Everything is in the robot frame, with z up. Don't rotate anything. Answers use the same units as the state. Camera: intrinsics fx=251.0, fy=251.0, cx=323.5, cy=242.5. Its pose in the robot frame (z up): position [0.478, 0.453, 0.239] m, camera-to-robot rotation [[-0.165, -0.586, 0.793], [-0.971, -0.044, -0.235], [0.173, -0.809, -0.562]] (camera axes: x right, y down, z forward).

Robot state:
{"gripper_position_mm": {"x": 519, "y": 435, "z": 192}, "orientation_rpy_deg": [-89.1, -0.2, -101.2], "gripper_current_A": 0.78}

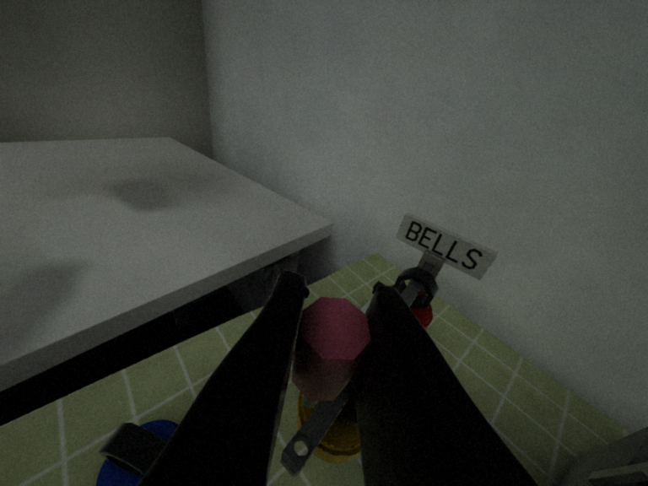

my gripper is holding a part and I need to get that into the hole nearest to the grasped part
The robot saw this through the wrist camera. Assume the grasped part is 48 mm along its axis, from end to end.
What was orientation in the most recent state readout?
[-89.1, -0.2, -101.2]
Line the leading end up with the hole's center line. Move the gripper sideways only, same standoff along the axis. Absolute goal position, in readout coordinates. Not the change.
{"x": 516, "y": 434, "z": 192}
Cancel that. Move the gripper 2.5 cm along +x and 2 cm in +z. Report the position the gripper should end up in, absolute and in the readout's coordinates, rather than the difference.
{"x": 544, "y": 435, "z": 212}
